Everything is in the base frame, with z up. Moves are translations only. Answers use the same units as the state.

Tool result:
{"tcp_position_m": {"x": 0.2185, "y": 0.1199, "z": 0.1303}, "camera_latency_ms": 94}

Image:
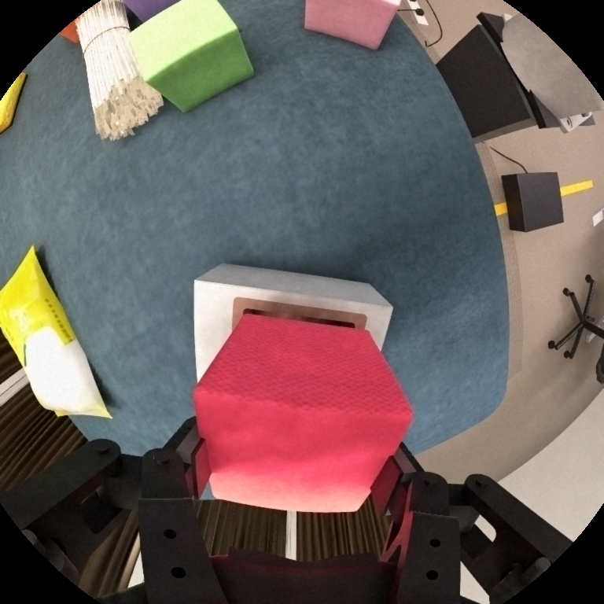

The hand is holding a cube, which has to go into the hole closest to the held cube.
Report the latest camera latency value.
94 ms

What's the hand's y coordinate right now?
0.1199

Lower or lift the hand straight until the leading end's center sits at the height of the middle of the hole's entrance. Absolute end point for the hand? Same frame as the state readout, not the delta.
{"x": 0.2185, "y": 0.1199, "z": 0.1103}
